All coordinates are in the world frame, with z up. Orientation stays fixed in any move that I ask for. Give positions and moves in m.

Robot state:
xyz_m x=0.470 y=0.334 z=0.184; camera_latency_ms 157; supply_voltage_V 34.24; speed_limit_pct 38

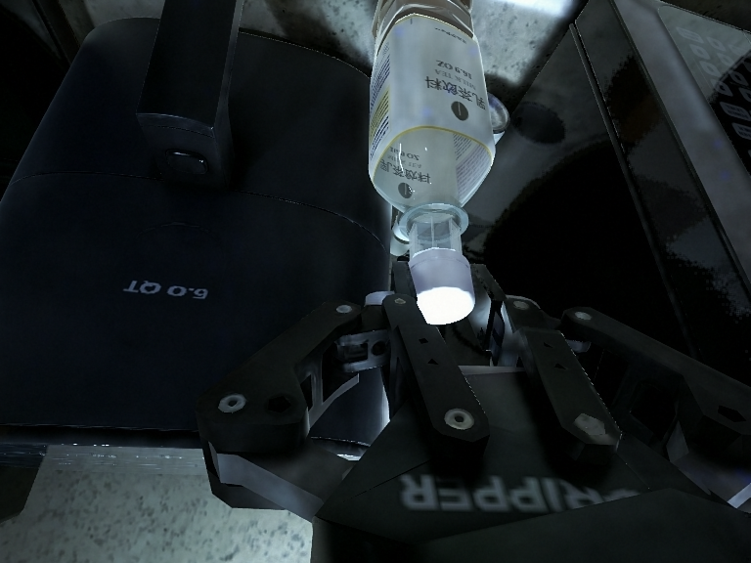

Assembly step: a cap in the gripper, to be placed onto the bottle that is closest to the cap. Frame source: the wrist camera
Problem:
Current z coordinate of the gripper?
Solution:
0.184
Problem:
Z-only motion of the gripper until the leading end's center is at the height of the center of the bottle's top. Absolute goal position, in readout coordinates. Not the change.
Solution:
x=0.470 y=0.334 z=0.179
